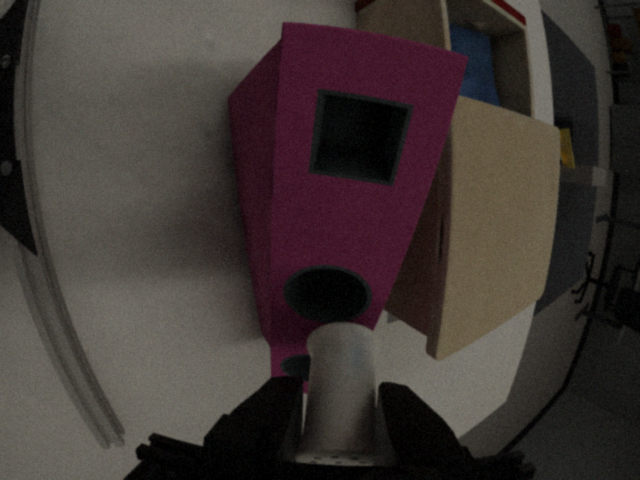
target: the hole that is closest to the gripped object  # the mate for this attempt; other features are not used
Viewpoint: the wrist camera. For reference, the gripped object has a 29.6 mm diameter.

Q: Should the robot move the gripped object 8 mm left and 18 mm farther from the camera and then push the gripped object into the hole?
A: Not yet. That move goes the wrong way. Swing the gripped object's rear end 3° farther from the camera, pivoting on its leading end. Shift the gripped object 8 mm left and 18 mm closer to the camera. Then push it straight in.

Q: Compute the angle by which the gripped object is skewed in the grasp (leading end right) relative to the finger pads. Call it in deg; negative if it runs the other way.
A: 0

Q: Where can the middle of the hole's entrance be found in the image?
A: (327, 297)

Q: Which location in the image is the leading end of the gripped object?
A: (343, 343)

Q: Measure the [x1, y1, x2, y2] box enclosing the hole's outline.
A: [287, 268, 367, 320]

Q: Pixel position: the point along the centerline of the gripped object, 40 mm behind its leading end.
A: (339, 437)

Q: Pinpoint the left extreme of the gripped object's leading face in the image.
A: (307, 341)

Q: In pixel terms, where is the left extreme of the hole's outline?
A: (287, 294)

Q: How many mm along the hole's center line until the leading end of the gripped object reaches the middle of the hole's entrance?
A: 9 mm

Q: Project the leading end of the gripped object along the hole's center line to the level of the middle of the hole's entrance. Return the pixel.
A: (344, 325)

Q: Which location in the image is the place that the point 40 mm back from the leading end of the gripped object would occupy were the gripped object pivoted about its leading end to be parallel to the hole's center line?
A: (338, 439)

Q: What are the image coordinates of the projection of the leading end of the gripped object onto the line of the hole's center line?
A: (325, 316)
